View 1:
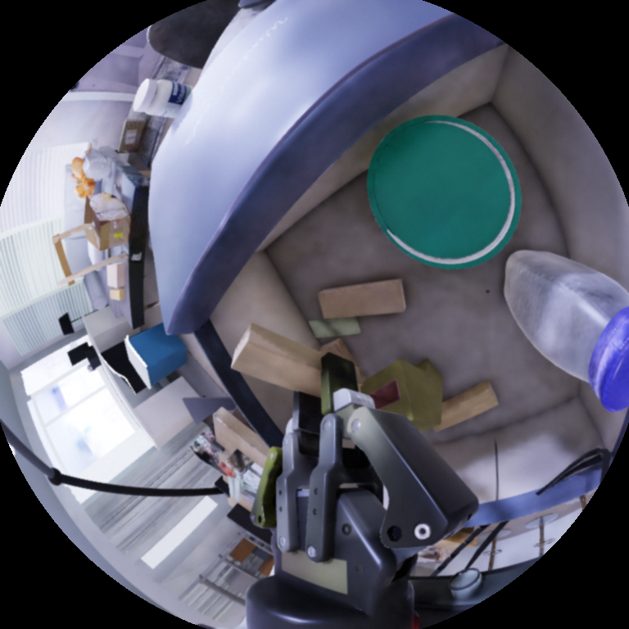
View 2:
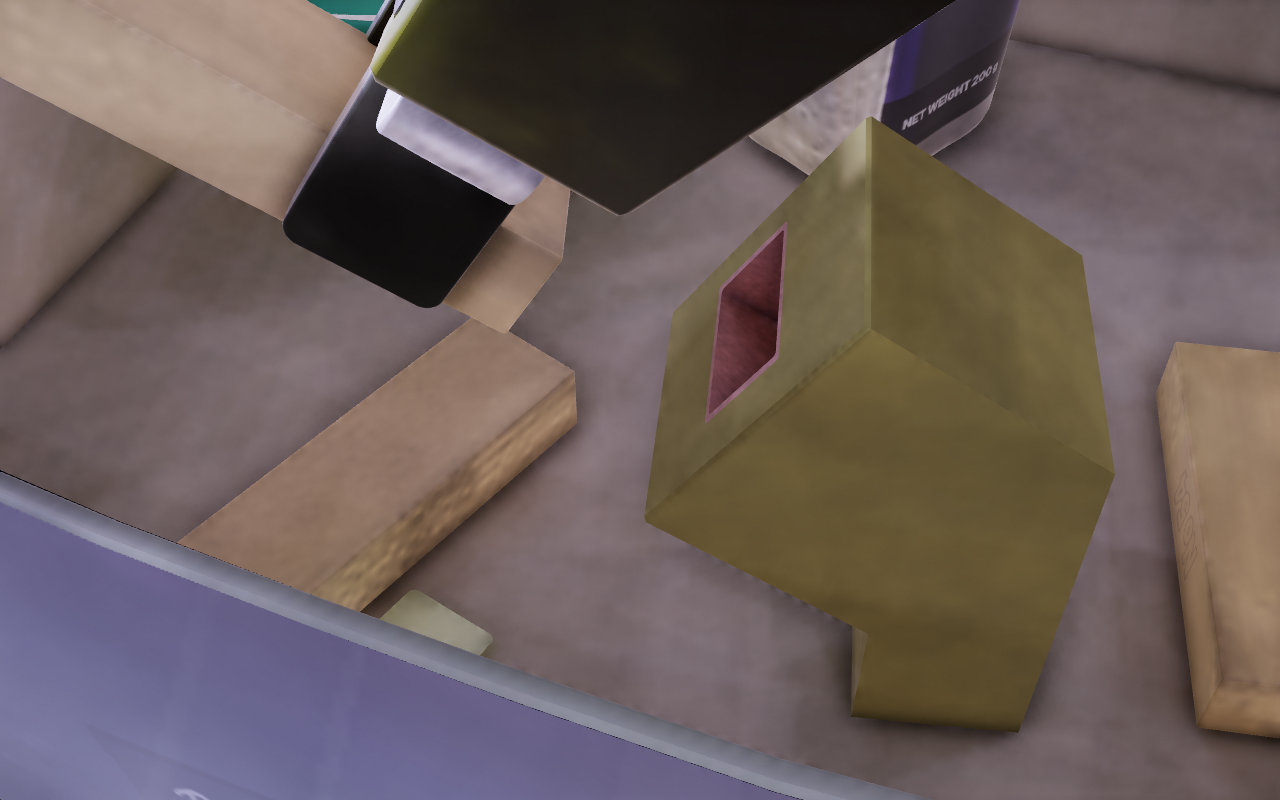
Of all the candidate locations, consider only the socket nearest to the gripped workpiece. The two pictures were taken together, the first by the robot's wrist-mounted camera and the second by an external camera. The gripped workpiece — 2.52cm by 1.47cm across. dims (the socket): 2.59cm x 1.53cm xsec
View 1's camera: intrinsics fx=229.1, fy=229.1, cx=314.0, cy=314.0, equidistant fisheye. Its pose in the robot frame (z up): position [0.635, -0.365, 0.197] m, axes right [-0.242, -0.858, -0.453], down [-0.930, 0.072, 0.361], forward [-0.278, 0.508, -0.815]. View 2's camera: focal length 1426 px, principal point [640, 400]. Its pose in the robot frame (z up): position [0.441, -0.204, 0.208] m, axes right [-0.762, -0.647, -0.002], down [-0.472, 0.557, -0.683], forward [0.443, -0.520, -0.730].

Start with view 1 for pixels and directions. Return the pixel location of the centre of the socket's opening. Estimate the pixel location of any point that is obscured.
[383, 396]
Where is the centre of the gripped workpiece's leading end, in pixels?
[348, 385]
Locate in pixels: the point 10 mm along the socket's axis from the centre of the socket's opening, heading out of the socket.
[375, 393]
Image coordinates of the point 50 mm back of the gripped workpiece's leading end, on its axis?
[281, 362]
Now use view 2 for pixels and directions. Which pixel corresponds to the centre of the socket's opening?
[746, 320]
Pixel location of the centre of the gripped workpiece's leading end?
[541, 241]
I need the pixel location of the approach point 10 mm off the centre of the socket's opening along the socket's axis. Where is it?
[689, 286]
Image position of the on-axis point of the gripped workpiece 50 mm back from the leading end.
[185, 49]
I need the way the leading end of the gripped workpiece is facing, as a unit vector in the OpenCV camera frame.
[0.84, 0.43, 0.34]
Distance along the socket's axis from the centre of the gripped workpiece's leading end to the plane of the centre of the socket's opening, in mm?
31.7 mm
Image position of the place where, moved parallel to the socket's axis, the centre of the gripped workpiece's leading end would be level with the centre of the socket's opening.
[734, 350]
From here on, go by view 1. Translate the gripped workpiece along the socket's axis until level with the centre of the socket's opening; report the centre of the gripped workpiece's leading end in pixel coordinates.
[379, 395]
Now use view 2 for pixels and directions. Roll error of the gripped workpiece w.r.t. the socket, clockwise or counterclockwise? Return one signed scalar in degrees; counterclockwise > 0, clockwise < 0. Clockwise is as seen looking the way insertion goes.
8
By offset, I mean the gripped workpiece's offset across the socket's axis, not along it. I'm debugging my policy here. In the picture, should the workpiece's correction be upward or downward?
Upward
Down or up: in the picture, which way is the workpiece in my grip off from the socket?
down
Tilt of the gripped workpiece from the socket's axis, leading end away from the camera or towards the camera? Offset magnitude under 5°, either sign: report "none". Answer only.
none
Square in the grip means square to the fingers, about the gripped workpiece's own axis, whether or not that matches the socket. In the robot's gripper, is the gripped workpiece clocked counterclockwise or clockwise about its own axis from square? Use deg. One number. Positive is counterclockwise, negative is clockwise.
6
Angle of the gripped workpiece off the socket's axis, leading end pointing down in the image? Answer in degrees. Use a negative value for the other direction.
-1
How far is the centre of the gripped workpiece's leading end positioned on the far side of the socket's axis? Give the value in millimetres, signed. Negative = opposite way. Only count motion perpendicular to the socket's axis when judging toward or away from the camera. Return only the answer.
-1.7
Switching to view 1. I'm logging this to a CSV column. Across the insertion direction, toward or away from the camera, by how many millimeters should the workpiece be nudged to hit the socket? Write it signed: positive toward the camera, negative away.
4.9
